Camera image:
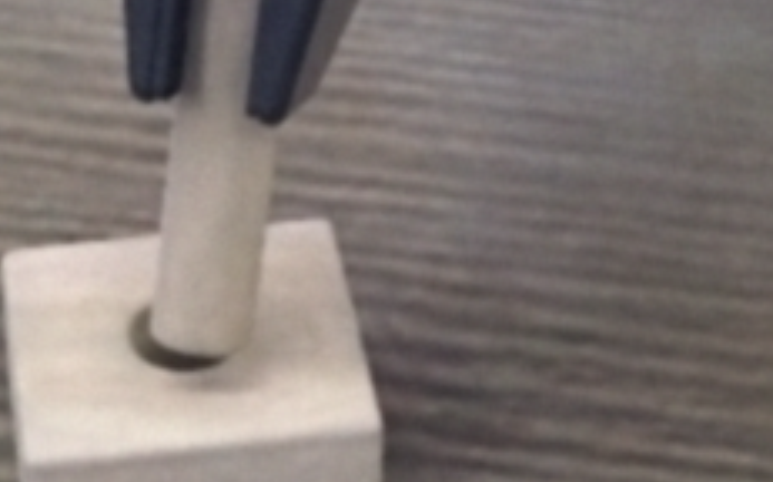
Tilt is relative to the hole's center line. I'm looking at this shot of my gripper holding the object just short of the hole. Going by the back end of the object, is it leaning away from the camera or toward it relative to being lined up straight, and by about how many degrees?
Away from the camera, 19.7°

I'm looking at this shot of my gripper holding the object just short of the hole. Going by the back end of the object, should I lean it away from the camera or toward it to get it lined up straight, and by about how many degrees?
Toward the camera, 19.7°

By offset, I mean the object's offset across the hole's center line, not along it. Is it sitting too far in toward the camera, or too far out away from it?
Too far in toward the camera

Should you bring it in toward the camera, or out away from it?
Out away from it

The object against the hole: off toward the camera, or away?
toward the camera

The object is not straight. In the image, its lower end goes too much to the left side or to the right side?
left

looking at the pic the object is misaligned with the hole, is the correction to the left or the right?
to the left

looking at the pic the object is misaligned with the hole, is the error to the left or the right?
to the right

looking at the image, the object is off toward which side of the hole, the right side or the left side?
the right side
